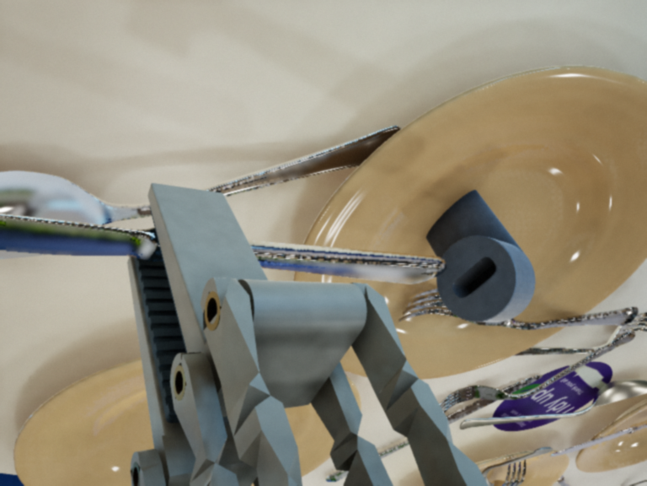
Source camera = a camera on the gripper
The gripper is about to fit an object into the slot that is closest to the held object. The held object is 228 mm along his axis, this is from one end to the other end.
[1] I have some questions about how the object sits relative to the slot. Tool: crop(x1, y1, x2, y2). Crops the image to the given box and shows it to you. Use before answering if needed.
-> crop(270, 110, 560, 400)
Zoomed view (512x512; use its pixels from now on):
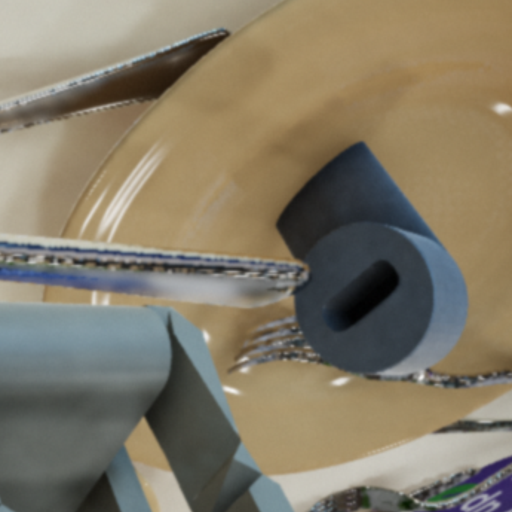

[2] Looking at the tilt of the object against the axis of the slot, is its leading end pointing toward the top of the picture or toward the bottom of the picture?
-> up

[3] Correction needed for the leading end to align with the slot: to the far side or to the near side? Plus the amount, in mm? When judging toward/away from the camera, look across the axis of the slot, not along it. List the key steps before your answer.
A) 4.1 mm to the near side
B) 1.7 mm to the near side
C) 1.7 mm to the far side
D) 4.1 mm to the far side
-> Leading end at (295, 286), slot at (359, 297)
Gap along the axis ≈ 28.1 mm
Pushed straight in, it lands at (353, 295)
Its miss has a component of 6.3 px to the far side
Scale that way ≈ 3.76 px/mm
Offset = 6.3 / 3.76 = 1.7 mm
Answer: B

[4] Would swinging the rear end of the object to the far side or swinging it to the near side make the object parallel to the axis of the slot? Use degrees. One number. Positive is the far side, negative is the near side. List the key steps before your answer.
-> If it were straight, the object would be seen about 31° from end-on
It's seen about 43° from end-on
Its rear end leans 43 - 31 = 12° to the far side, so its leading end points to the near side
Answer: -12

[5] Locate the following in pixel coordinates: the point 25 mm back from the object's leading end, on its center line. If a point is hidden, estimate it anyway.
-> (212, 278)

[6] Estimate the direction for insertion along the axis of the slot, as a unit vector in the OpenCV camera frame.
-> [0.69, 0.12, 0.72]

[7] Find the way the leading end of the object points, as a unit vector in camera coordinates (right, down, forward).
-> [0.82, 0.11, 0.56]

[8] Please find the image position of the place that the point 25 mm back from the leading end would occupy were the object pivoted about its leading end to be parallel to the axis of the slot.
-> (232, 277)
